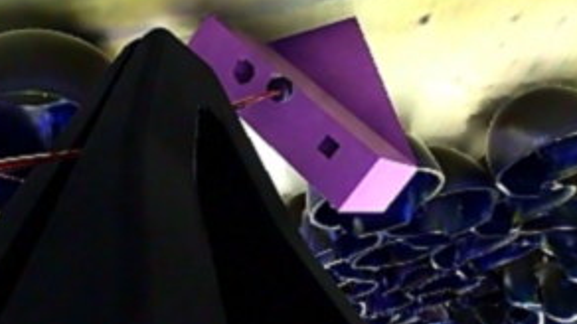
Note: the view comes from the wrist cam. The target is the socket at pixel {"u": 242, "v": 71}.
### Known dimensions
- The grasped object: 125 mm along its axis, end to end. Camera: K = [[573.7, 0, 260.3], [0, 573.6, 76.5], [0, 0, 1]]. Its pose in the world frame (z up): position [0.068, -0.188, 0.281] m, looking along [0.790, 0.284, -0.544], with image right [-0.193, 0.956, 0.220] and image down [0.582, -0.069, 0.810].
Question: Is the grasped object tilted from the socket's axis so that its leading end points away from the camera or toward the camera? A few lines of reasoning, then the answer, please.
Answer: Leading end at (282, 87)
50 mm back along its center line: (205, 108)
If it were straight, that would be at (151, 32)
The difference has a component of 68.5 px toward the camera
At about 4.81 px/mm, that's 68.5 / 4.81 = 14.2 mm
Its rear end leans asin(14.2 / 50) = 16° that way, so its leading end points away from the camera
Answer: Away

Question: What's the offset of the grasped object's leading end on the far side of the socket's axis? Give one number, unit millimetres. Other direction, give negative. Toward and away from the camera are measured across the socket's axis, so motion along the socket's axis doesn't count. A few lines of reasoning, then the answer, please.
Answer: Leading end at (282, 87), socket at (242, 71)
Gap along the axis ≈ 15.0 mm
Pushed straight in, it lands at (307, 97)
Its miss has a component of 69.8 px toward the camera
Scale that way ≈ 3.17 px/mm
Offset = 69.8 / 3.17 = 22.0 mm
Answer: -22.0

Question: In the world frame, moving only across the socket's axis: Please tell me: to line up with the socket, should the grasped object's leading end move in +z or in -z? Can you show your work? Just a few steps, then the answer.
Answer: Move down in the image ≈ 0.3 mm, along [0.61, -0.43, 0.66]
Move away from the camera ≈ 22.0 mm, along [0.37, -0.59, -0.72]
z: 0.3 × 0.66 + 22.0 × -0.72 = -15.6 mm
Answer: -z

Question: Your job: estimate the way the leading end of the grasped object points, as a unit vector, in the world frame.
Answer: [0.67, 0.55, -0.50]

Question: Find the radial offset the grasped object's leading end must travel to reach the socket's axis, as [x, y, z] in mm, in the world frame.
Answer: [8.3, -13.1, -15.7]

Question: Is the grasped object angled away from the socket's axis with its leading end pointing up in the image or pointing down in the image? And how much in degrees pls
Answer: 9° up

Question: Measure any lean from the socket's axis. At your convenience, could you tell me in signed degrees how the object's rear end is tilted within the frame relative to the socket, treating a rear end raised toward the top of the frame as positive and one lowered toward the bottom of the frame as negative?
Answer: -9°
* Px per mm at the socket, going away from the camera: 3.0
